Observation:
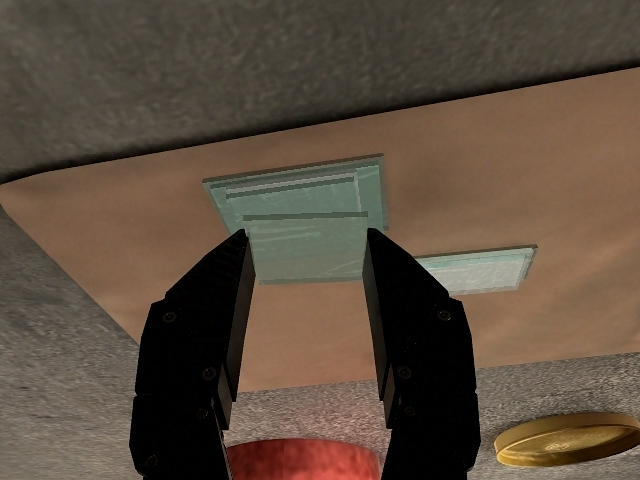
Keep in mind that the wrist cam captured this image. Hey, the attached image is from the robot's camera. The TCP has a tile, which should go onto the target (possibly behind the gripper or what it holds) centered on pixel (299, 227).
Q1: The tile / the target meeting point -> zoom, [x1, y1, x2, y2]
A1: [140, 80, 410, 350]
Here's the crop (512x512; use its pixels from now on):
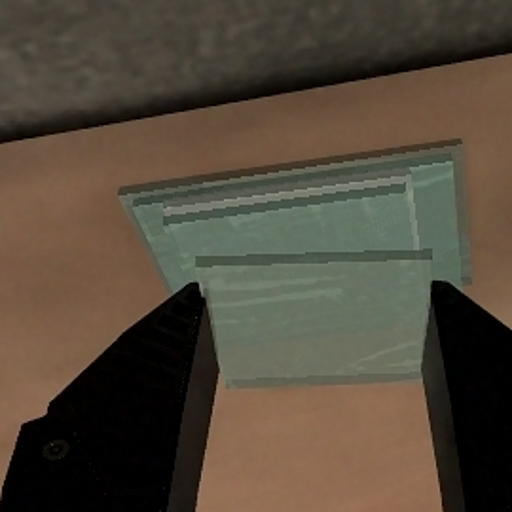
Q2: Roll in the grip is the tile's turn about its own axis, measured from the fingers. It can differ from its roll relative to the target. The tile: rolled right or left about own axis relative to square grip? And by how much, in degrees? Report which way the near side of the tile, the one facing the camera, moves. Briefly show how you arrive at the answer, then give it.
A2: Across its leading end, its midline runs from (212, 323) to (426, 316)
Square in the fingers, that would run from (211, 320) to (426, 319)
So it's rolled about 2° left
Final answer: Left, 2°
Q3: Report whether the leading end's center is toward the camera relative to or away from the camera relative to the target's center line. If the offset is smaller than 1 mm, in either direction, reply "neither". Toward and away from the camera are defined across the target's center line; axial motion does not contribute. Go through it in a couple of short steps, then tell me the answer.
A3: Leading end at (319, 319), target at (302, 279)
Gap along the axis ≈ 8.2 mm
Pushed straight on, it lands at (319, 293)
Its miss has a component of 14.2 px away from the camera
Scale that way ≈ 2.86 px/mm
Offset = 14.2 / 2.86 = 5.0 mm
Final answer: Away
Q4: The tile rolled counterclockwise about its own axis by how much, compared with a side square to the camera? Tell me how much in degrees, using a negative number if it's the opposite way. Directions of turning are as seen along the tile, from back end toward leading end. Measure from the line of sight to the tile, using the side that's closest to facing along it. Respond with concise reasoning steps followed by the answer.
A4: Across its leading end, its midline runs from (212, 323) to (426, 316)
Square to the camera, that would run from (211, 319) to (426, 320)
So it's rolled about 3° counterclockwise
Final answer: +3
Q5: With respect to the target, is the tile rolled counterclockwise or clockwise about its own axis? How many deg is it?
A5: Clockwise, 7°
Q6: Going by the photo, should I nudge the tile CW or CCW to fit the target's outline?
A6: Nudge it 7° CCW.
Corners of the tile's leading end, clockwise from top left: (195, 256), (431, 249), (422, 372), (225, 378)
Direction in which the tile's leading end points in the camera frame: [-0.01, -0.75, 0.66]
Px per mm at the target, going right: 4.3
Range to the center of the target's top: 18.6 cm
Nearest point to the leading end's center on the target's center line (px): (302, 305)
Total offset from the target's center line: 6.4 mm
